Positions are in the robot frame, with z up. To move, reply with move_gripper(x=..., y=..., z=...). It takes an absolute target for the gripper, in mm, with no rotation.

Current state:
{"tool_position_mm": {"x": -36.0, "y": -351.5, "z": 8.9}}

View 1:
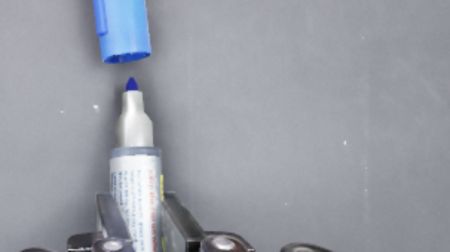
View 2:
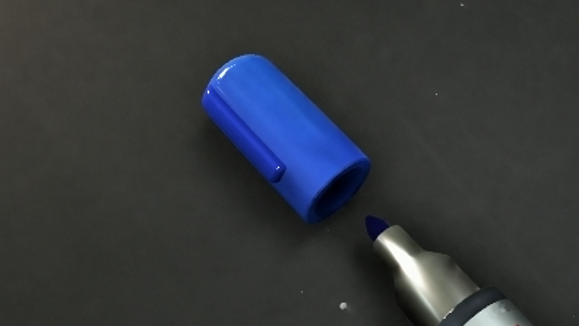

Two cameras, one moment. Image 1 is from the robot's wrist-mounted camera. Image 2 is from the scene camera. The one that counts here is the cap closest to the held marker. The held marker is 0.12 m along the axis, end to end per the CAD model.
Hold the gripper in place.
move_gripper(x=-36.0, y=-351.5, z=8.9)
